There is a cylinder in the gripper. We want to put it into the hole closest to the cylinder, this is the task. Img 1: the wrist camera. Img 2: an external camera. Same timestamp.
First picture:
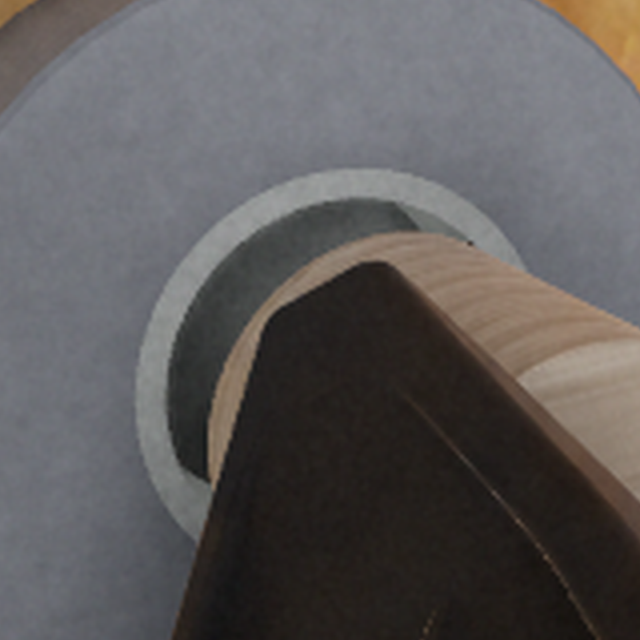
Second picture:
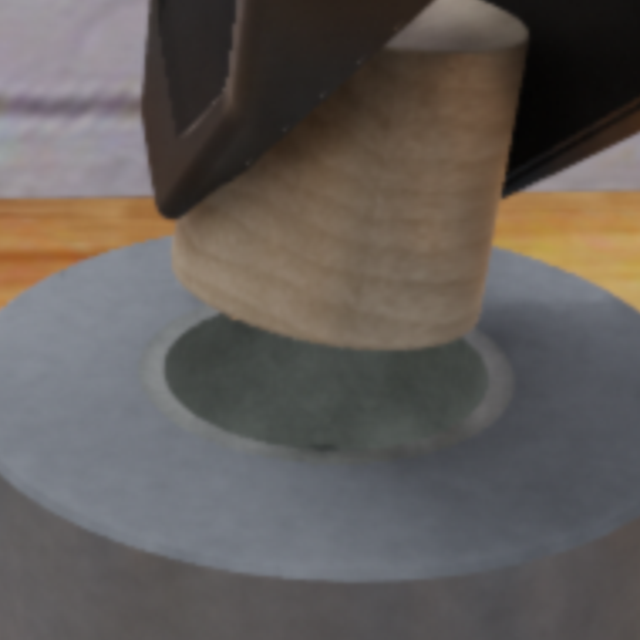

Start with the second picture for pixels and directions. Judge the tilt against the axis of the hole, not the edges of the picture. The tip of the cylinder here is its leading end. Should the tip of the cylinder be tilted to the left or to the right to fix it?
The tip should be tilted to the right.

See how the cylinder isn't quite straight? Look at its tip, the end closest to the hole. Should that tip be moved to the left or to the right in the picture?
Right

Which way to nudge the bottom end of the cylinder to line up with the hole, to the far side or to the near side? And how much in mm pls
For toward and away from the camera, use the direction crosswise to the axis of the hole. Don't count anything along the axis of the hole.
Far side, 0.4 mm
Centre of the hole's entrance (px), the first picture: (352, 383)
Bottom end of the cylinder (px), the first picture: (384, 414)
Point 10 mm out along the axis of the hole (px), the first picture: (392, 415)
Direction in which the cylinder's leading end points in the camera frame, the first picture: [-0.53, -0.26, 0.81]
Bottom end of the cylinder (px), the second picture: (323, 286)
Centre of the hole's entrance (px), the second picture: (324, 369)
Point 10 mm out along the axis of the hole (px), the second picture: (324, 277)
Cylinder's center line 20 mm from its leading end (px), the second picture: (355, 93)
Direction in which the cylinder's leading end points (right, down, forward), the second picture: [-0.13, 0.97, 0.19]
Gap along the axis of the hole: 9.2 mm
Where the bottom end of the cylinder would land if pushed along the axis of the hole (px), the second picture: (322, 371)
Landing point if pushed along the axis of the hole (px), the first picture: (347, 385)

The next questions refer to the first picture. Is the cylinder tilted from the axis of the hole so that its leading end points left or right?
Left

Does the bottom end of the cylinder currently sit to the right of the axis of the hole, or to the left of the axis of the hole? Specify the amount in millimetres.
Left, 0.4 mm

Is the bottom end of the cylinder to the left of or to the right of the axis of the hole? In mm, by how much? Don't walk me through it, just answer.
Left, 0.4 mm
